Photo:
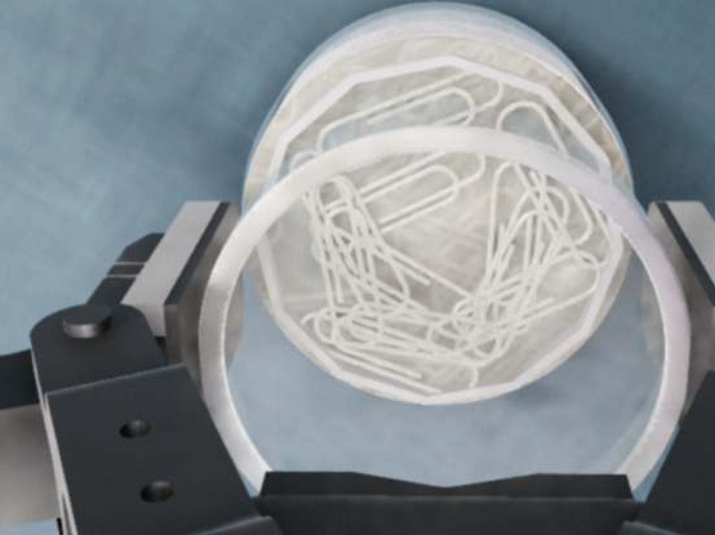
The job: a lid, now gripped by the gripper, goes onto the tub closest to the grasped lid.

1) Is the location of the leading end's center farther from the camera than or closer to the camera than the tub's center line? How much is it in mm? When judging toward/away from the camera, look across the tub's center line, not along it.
6 mm farther
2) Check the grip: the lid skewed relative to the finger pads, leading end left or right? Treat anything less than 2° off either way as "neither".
neither
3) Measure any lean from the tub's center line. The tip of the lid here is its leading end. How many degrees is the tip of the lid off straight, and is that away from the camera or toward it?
2°, toward the camera
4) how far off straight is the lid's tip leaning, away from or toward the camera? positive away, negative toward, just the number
-2°
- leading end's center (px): (442, 320)
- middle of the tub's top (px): (437, 238)
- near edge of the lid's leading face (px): (437, 101)
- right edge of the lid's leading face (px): (670, 317)
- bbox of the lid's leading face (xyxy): [217, 102, 670, 512]
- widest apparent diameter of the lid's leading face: 453 px
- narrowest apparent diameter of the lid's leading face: 408 px
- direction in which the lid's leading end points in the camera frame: [0.03, -0.31, 0.95]
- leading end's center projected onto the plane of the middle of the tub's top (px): (441, 278)
